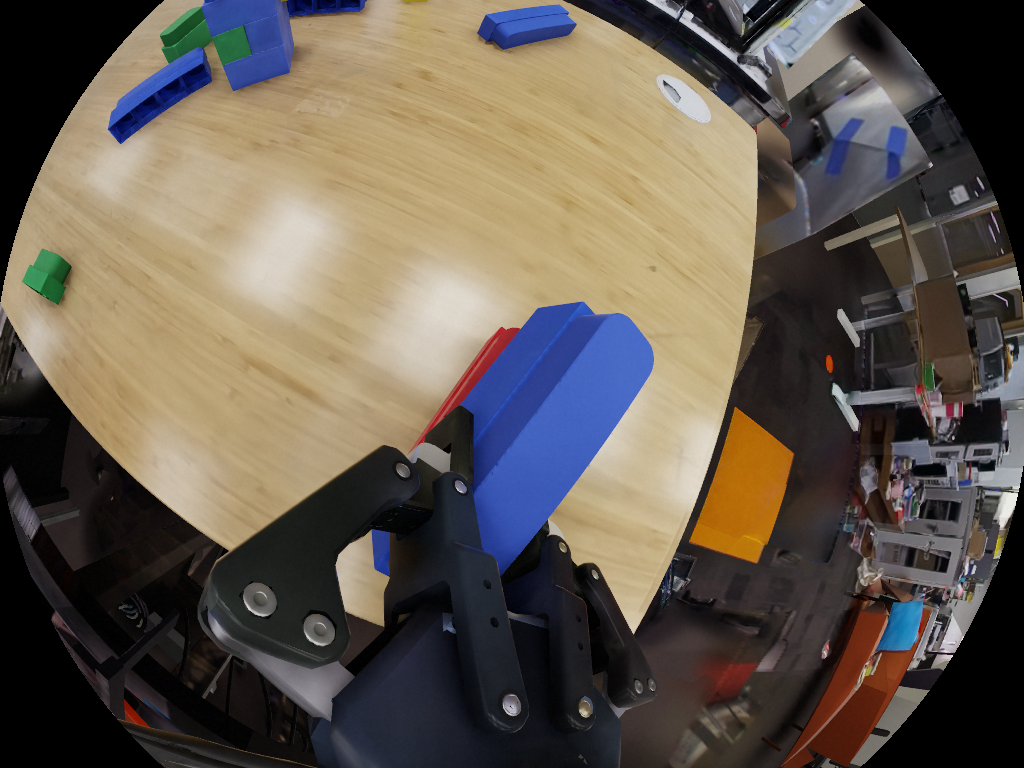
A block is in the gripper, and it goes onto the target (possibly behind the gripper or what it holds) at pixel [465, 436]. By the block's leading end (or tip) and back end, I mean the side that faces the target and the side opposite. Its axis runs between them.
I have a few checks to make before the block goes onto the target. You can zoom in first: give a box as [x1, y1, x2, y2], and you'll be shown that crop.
[270, 240, 630, 600]
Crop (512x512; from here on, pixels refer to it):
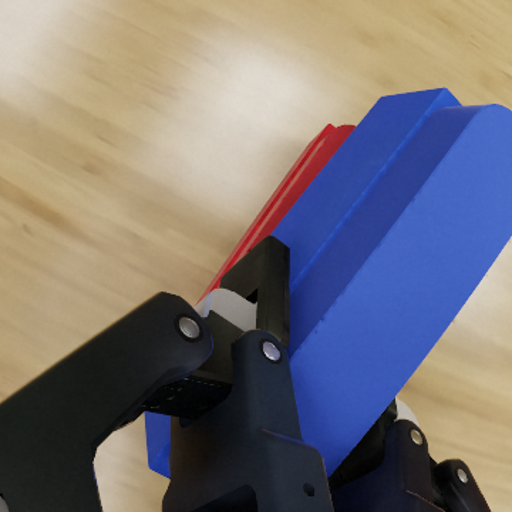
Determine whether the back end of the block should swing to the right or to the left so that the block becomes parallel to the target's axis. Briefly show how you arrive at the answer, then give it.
Leading end at (296, 276)
50 mm back along its center line: (360, 330)
If it were straight, that would be at (334, 289)
The difference has a component of 27.5 px to the right
At about 4.25 px/mm, that's 27.5 / 4.25 = 6.5 mm
Its back end leans asin(6.5 / 50) = 7° that way, so its leading end points to the left
So: left
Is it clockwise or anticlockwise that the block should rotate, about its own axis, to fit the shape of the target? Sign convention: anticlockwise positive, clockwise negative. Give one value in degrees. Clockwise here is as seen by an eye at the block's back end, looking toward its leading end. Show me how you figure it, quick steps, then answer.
Across its leading end, its midline runs from (181, 423) to (412, 126)
Matched to the target, that would run from (188, 427) to (407, 121)
So it's rolled about 3° clockwise
So: 3
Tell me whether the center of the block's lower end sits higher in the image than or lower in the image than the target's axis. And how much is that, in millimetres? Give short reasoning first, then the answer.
Leading end at (296, 276), target at (277, 279)
Gap along the axis ≈ 12.7 mm
Pushed straight on, it lands at (290, 274)
Its miss has a component of 5.0 px toward the top of the picture
Scale that way ≈ 2.91 px/mm
Offset = 5.0 / 2.91 = 1.7 mm
So: 1.7 mm higher
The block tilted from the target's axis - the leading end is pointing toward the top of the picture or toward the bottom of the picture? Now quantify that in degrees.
11 deg up
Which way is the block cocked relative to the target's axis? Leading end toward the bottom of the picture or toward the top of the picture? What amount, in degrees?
11 deg up
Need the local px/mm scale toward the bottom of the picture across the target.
2.9
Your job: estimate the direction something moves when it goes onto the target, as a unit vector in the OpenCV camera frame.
[-0.26, 0.08, 0.96]
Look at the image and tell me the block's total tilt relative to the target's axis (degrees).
14
